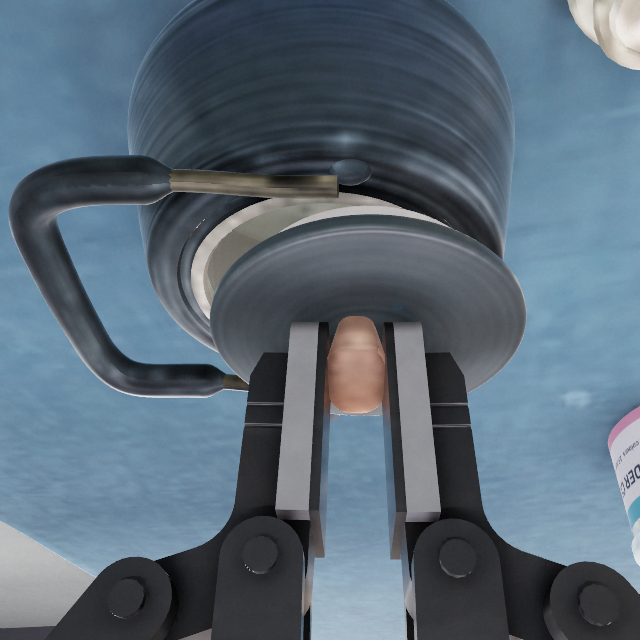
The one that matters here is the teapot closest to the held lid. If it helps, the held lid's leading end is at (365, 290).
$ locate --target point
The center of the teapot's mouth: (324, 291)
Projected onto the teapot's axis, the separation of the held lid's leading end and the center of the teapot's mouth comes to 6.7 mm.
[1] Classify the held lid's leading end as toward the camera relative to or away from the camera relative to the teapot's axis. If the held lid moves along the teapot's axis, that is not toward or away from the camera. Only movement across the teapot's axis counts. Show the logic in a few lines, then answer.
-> Leading end at (365, 290), teapot at (324, 291)
Gap along the axis ≈ 6.7 mm
Pushed straight in, it lands at (364, 265)
Its miss has a component of 25.0 px toward the camera
Scale that way ≈ 2.94 px/mm
Offset = 25.0 / 2.94 = 8.5 mm
Answer: Toward

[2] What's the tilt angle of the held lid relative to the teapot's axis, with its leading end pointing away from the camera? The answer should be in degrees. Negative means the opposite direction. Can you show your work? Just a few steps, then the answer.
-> Leading end at (365, 290)
20 mm back along its center line: (366, 370)
If it were straight, that would be at (368, 371)
The difference has a component of 1.2 px toward the camera
At about 2.81 px/mm, that's 1.2 / 2.81 = 0.4 mm
Its rear end leans asin(0.4 / 20) = 1° that way, so its leading end points away from the camera
Answer: 1

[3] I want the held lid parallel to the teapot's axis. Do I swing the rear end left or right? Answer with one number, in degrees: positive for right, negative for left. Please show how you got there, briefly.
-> Leading end at (365, 290)
20 mm back along its center line: (366, 370)
If it were straight, that would be at (368, 371)
The difference has a component of 1.4 px left
At about 5.27 px/mm, that's 1.4 / 5.27 = 0.3 mm
Its rear end leans asin(0.3 / 20) = 1° that way, so its leading end points right
Answer: 1

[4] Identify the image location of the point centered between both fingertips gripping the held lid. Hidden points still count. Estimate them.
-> (355, 380)

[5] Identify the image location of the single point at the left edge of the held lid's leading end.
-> (249, 290)

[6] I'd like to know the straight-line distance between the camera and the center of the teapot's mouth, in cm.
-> 15.3 cm

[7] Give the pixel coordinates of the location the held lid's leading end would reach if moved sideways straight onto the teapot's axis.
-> (324, 315)
